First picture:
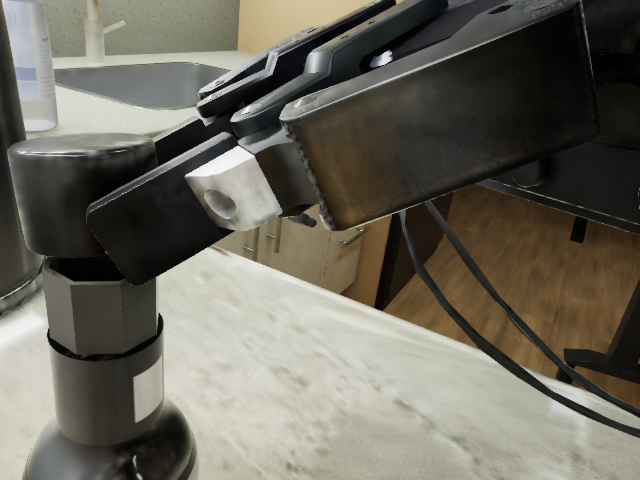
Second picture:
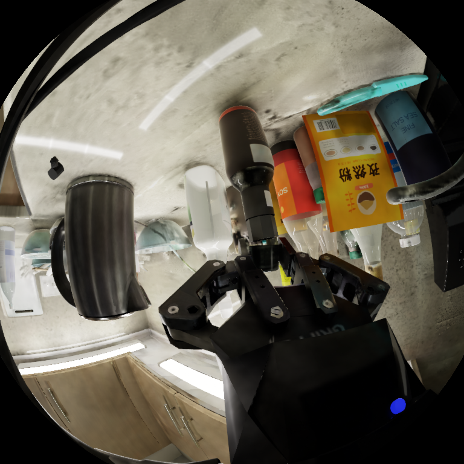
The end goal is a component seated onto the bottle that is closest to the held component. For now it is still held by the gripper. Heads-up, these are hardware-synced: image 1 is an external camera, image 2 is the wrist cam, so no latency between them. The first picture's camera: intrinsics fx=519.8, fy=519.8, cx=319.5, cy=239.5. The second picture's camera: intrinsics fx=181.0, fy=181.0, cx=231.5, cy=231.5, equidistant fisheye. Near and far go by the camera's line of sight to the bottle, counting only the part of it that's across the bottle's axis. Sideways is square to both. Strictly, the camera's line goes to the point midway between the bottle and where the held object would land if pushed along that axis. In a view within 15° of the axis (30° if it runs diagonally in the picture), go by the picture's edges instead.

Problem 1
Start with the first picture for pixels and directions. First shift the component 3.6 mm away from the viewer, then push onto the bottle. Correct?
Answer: Not yet. That move goes the wrong way. Tilt the component's back end 4° to the right and 7° toward the viewer, pivoting on its leading end. Move the component 3.6 mm toward the viewer. Then push it straight on.
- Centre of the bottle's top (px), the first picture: (103,258)
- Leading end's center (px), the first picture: (99,235)
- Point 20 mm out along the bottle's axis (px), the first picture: (98,185)
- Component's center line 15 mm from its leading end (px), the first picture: (90,178)
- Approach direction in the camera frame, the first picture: [-0.12, 0.90, 0.42]
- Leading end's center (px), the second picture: (261,245)
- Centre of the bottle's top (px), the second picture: (264,239)
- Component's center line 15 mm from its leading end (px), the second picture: (262,260)
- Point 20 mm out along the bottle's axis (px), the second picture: (267,259)
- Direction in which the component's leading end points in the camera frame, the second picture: [-0.04, -1.00, 0.06]
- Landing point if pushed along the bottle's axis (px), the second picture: (260,240)
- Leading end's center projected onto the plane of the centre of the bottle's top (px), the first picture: (100,251)
